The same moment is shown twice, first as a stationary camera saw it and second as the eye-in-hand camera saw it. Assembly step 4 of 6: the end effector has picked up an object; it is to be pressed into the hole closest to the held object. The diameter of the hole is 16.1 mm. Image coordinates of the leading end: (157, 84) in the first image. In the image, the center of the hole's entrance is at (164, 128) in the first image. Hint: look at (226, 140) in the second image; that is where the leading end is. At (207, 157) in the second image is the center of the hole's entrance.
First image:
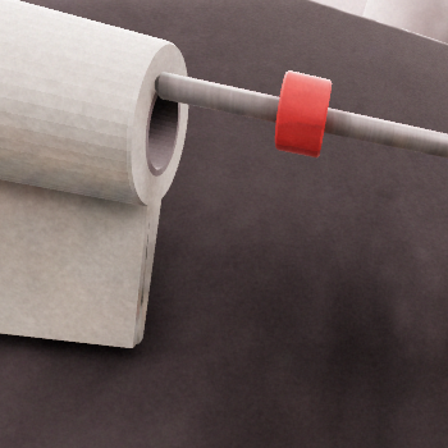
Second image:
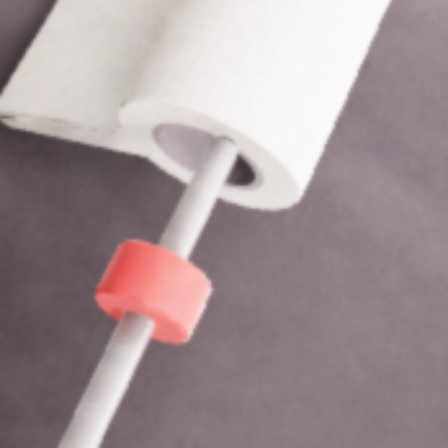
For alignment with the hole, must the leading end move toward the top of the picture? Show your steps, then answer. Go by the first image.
Leading end at (157, 84), hole at (164, 128)
Gap along the axis ≈ 0.3 mm
Pushed straight in, it lands at (155, 84)
Its miss has a component of 40.9 px toward the top of the picture
Scale that way ≈ 5.61 px/mm
Offset = 40.9 / 5.61 = 7.3 mm
Final answer: No
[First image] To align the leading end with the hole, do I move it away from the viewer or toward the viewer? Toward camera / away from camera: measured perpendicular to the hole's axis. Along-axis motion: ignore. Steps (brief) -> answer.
The first image: leading end at (157, 84), hole at (164, 128)
The second image: leading end at (226, 140), hole at (207, 157)
Let g be the gap along the axis, d the offset away from the first image's camera, and s the offset downward in the first image
s ≈ -7.3 mm
In the first image it looks -2.0 mm out along the axis: 0.96 g + 0.29 d + 0.01 s = -2.0
In the second image it looks 1.5 mm across the axis (right is positive): 0.58 d - 0.81 s = 1.5
Solving: g = 0.3 mm, d = -7.6 mm
Final answer: Away
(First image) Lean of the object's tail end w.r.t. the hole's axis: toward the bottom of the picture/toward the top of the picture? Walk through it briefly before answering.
Leading end at (157, 84)
50 mm back along its center line: (433, 143)
If it were straight, that would be at (428, 151)
The difference has a component of 8.7 px toward the top of the picture
At about 5.25 px/mm, that's 8.7 / 5.25 = 1.7 mm
Its tail end leans asin(1.7 / 50) = 2° that way, so its leading end points toward the bottom of the picture
Final answer: Up
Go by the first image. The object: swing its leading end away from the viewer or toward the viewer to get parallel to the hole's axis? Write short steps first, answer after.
Leading end at (157, 84)
50 mm back along its center line: (433, 143)
If it were straight, that would be at (428, 151)
The difference has a component of 3.2 px toward the viewer
At about 1.62 px/mm, that's 3.2 / 1.62 = 2.0 mm
Its tail end leans asin(2.0 / 50) = 2° that way, so its leading end points away from the viewer
Final answer: Toward
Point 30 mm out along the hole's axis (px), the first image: (318, 162)
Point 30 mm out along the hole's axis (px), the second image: (119, 333)
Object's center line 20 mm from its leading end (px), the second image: (168, 260)
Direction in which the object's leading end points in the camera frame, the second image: [0.41, -0.79, 0.46]
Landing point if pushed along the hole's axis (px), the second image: (227, 139)
